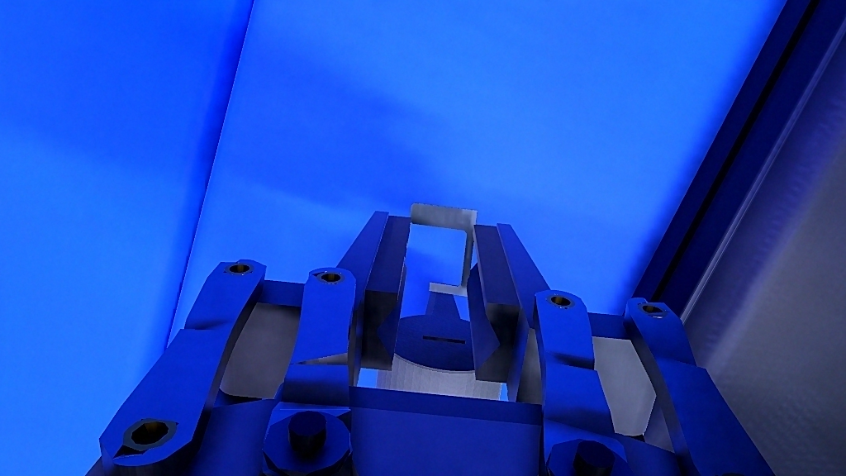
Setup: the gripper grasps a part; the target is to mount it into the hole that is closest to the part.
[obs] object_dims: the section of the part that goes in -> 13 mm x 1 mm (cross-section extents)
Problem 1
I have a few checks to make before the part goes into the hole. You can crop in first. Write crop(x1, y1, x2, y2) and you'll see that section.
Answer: crop(320, 140, 540, 360)
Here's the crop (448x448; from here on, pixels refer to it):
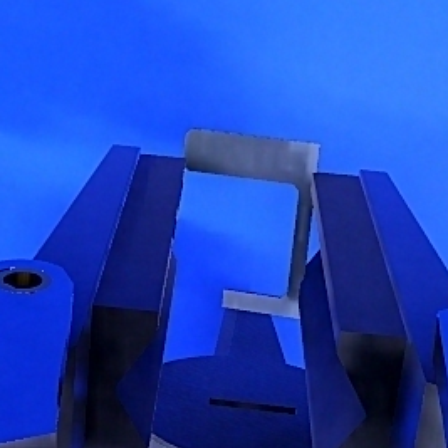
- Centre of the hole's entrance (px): (252, 406)

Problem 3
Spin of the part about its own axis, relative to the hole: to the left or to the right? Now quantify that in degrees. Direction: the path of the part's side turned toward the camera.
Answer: Left, 11°

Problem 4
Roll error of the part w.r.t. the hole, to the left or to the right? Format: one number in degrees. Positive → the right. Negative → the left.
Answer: -11

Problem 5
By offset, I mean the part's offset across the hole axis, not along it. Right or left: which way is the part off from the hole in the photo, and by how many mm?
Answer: Left, 0.8 mm
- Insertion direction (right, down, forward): [-0.11, 0.96, 0.24]
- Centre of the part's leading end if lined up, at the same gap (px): (264, 322)
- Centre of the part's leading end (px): (260, 312)
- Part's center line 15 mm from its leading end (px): (270, 223)
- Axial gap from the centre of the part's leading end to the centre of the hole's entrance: 14.8 mm

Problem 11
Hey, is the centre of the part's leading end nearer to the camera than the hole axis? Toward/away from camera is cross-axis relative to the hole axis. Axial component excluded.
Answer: No

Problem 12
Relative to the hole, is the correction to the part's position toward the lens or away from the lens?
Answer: Toward the lens

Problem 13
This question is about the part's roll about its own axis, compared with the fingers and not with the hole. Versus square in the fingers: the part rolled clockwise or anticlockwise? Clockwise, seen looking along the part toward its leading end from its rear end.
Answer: Clockwise
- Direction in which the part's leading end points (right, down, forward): [-0.10, 0.98, 0.17]
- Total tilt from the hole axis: 4°
